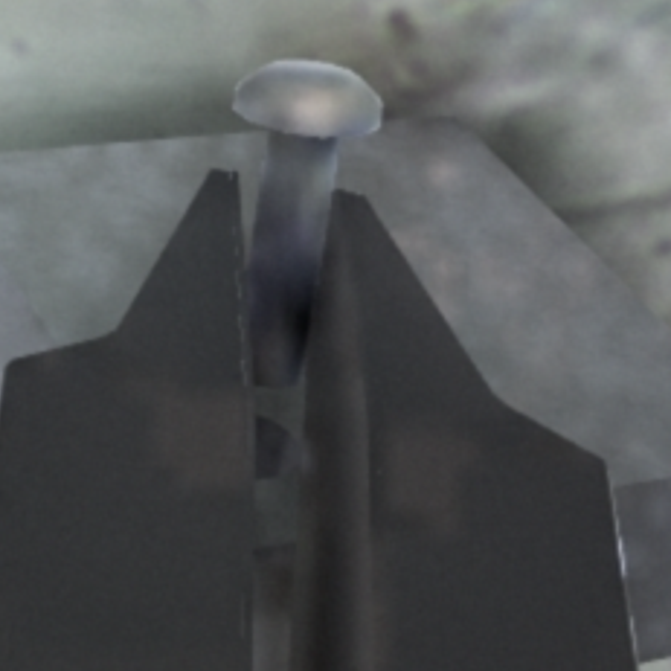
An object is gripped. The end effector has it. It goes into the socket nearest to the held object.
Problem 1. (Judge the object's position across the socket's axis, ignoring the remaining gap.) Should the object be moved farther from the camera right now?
No
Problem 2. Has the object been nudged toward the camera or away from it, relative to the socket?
Away from it
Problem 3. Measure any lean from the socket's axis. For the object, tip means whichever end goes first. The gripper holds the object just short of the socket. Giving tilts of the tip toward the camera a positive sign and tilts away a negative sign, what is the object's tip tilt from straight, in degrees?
+9°
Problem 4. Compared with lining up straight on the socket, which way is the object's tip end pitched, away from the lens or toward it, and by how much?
Toward the lens, 9°
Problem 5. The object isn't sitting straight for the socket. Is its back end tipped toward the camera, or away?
Away
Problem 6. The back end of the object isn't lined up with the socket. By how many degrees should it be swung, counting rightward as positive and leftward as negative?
+4°
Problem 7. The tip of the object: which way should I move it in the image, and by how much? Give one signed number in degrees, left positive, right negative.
4°
